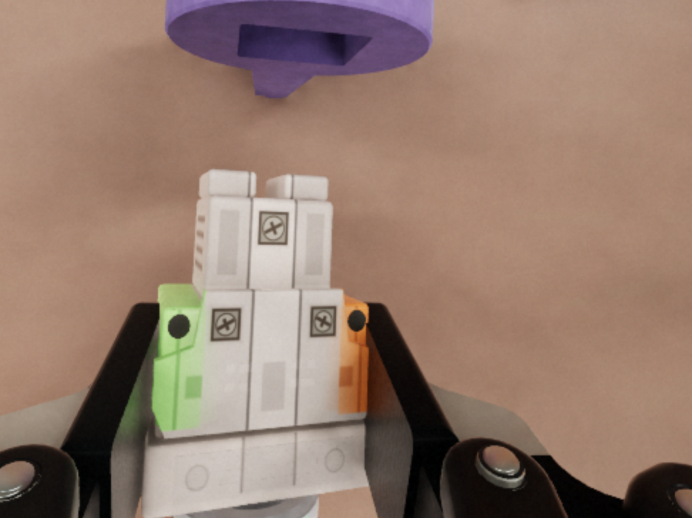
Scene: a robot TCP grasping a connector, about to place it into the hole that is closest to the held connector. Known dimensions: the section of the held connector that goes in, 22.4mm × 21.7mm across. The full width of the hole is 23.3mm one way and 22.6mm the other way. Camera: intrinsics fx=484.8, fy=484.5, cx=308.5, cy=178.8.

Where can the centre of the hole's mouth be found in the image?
(299, 47)
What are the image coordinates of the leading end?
(262, 175)
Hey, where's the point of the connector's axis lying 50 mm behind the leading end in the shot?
(249, 441)
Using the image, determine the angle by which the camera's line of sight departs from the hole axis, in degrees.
75 degrees
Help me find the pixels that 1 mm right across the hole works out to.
5.2
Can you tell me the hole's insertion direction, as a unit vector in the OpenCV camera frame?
[0.05, -1.00, 0.00]
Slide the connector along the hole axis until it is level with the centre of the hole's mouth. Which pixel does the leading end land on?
(268, 47)
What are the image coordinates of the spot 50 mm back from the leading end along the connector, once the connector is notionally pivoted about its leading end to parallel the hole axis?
(249, 431)
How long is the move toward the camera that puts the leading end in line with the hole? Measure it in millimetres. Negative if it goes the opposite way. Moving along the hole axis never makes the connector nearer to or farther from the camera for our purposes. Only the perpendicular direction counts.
1
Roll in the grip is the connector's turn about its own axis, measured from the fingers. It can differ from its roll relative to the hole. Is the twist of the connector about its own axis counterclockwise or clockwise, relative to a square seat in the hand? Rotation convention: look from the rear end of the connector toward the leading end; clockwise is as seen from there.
clockwise
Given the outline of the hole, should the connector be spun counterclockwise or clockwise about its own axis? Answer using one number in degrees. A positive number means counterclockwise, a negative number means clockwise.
9
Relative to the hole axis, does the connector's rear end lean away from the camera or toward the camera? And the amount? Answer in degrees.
toward, 4 degrees
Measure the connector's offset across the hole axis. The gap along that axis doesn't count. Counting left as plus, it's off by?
6 mm
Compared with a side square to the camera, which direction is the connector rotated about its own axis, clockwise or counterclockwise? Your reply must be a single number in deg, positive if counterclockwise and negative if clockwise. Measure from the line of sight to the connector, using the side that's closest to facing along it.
-13
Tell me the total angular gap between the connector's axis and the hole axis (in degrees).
4 degrees
